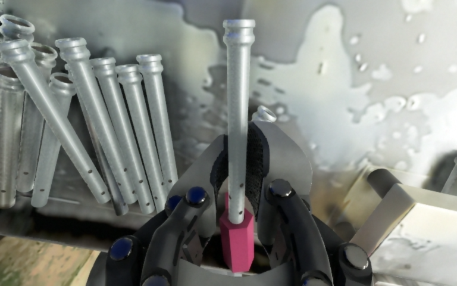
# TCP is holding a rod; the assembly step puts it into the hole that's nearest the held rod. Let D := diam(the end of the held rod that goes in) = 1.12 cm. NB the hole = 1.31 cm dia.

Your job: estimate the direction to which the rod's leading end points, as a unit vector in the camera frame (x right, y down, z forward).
[0.01, 0.87, 0.49]
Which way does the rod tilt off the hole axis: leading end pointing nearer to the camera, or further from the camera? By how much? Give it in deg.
Further, 2°
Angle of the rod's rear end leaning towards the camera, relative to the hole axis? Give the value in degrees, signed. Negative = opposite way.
+2
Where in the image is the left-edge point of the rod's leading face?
[228, 218]
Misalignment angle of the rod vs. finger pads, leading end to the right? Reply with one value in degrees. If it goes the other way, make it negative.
-1
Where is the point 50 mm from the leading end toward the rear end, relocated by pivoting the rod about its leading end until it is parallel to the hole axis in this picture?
[232, 160]
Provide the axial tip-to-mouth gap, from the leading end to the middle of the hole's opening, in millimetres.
0.7 mm
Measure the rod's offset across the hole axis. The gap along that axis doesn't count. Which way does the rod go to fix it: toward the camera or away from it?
Away from the camera, 1.9 mm.
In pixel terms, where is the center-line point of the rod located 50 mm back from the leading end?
[237, 162]
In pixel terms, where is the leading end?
[236, 218]
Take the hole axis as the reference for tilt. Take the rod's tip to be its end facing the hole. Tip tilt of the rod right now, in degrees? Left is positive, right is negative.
+3°
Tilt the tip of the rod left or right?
Right
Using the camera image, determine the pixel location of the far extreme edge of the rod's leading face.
[235, 212]
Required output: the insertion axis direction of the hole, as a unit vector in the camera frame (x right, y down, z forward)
[0.06, 0.89, 0.45]
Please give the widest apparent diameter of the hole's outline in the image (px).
17 px
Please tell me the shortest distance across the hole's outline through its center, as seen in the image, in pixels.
13 px
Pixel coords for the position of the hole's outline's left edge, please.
[227, 217]
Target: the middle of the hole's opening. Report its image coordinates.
[236, 217]
